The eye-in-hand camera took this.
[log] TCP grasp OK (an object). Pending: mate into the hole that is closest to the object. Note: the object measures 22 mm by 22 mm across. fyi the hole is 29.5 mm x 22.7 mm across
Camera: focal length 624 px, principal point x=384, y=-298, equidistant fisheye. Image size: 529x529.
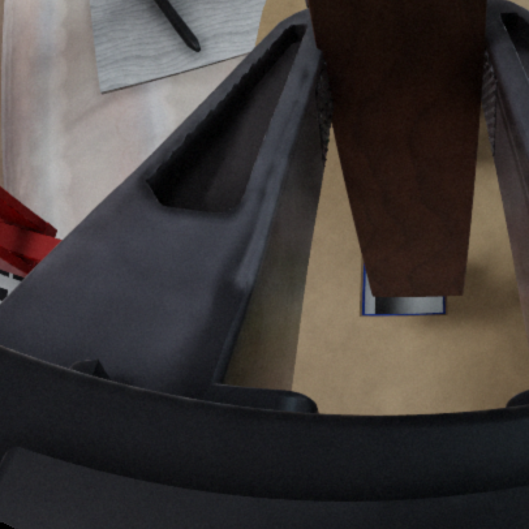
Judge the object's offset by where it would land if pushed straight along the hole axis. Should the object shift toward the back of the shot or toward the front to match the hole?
Toward the back
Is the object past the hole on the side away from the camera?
No
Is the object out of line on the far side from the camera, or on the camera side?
On the camera side, 7.0 mm.
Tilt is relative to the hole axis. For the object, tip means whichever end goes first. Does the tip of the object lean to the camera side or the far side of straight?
It leans to the camera side, by 4°.
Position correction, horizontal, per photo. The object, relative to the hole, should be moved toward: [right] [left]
Left
